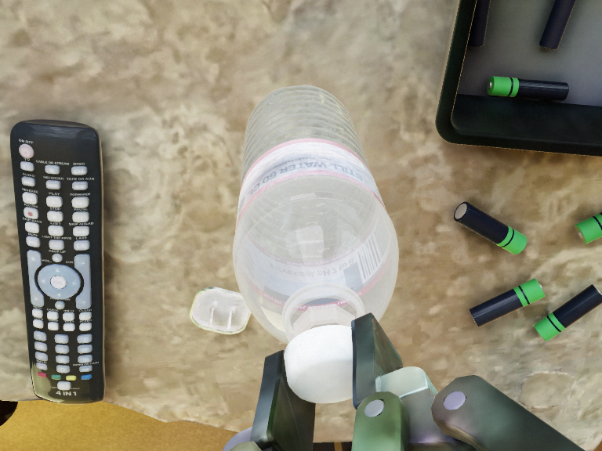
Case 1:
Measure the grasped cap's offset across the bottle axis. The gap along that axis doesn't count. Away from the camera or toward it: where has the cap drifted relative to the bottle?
Toward it
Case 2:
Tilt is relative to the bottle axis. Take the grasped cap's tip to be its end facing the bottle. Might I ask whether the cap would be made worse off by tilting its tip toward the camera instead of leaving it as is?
Yes
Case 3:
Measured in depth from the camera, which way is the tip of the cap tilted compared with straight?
Toward the camera
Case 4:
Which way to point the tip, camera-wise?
Away from the camera.
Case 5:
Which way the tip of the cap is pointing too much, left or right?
It points too much to the left.
